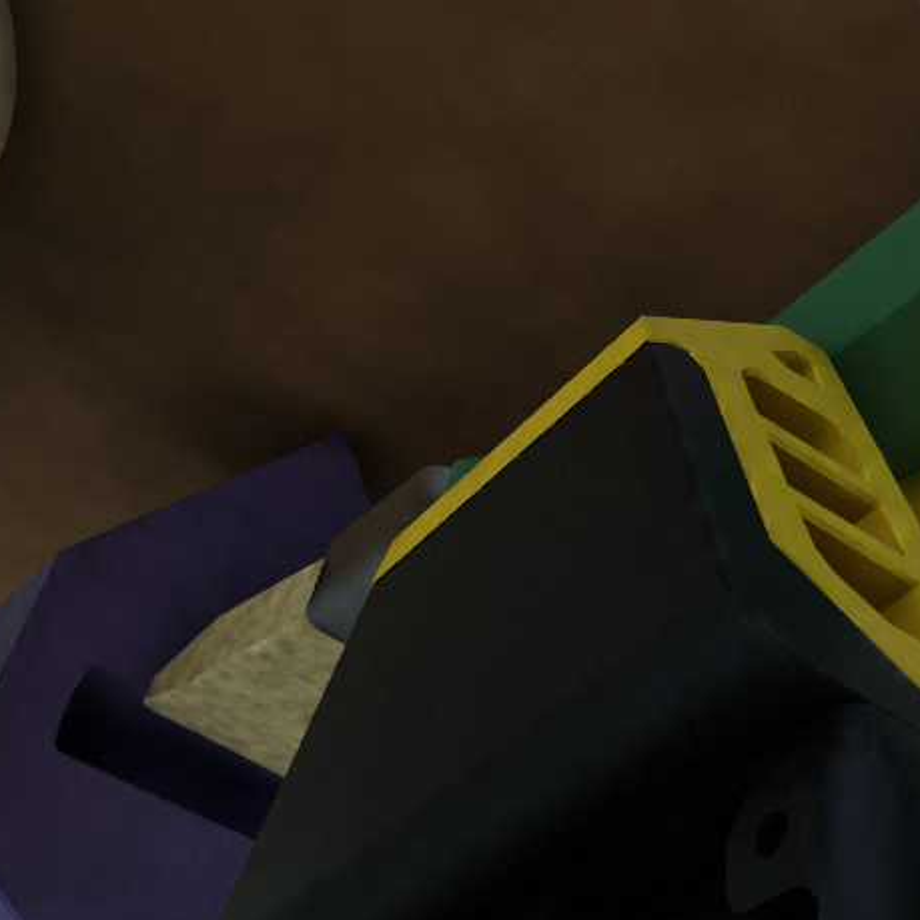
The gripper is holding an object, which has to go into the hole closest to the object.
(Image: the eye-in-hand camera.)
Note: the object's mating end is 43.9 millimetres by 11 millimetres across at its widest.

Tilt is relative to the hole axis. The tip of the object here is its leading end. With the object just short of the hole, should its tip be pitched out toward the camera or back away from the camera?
Back away from the camera
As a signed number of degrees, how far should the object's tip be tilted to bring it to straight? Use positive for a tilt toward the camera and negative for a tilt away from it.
-3°
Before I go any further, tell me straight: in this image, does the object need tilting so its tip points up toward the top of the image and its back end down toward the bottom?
Yes
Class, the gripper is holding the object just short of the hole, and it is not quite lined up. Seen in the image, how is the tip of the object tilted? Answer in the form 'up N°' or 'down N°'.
down 3°
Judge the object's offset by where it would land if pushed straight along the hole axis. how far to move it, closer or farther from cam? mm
closer, 8.4 mm
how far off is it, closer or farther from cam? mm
farther, 8.4 mm
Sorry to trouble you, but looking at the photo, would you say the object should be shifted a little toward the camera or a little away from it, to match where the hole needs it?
toward
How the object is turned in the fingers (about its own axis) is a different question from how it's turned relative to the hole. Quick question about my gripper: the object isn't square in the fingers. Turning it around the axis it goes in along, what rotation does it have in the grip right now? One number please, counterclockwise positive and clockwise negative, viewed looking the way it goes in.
-2°
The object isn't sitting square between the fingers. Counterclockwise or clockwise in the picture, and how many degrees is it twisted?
Clockwise, 2°
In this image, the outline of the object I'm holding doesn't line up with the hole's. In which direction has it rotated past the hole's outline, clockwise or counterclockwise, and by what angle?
Clockwise, 2°.
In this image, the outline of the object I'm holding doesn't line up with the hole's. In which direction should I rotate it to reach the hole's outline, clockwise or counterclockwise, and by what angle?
Counterclockwise, 2°.
